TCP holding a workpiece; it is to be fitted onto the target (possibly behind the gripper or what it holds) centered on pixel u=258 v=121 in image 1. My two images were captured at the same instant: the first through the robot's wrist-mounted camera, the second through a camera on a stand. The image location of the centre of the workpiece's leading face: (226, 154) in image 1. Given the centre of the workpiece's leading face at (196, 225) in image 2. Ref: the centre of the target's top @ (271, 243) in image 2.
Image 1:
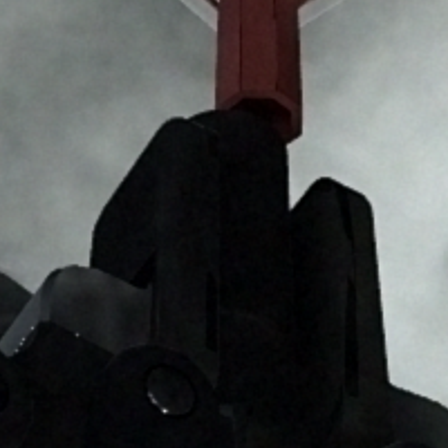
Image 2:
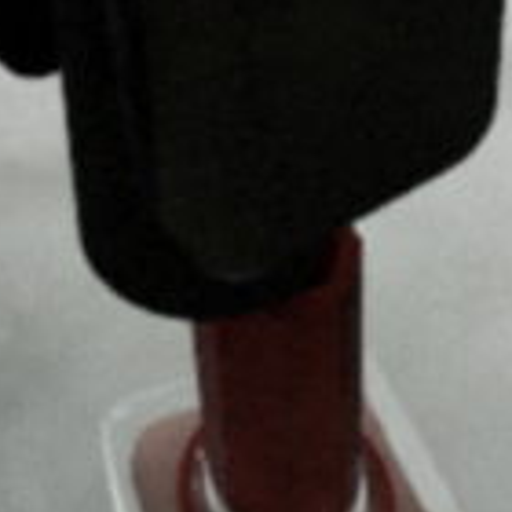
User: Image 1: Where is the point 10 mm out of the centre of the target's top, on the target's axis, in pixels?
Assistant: (259, 176)

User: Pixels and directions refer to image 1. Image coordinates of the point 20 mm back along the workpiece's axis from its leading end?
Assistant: (223, 264)

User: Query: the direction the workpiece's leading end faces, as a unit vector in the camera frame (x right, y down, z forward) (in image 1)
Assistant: [0.09, -0.55, 0.83]

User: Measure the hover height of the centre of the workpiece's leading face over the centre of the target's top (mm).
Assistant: 3

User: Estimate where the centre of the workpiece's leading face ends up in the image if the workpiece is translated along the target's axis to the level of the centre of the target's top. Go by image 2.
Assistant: (199, 257)

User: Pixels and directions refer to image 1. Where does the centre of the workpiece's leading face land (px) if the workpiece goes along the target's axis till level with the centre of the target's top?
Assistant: (226, 136)

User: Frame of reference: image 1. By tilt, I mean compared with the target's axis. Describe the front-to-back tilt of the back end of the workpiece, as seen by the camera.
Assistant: Leaning toward the camera

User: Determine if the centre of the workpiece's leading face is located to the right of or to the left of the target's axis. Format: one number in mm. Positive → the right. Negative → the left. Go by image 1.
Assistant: -4

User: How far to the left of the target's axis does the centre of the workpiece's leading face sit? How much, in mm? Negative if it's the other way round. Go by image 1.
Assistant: 4

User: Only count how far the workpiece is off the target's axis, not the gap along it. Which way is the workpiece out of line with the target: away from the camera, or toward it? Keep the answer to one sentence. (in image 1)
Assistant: It is out of line away from the camera.

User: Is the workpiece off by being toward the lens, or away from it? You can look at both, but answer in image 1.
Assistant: Away from the lens, 3 mm.

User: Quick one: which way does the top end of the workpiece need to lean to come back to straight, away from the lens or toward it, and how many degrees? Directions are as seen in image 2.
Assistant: Toward the lens, 4°
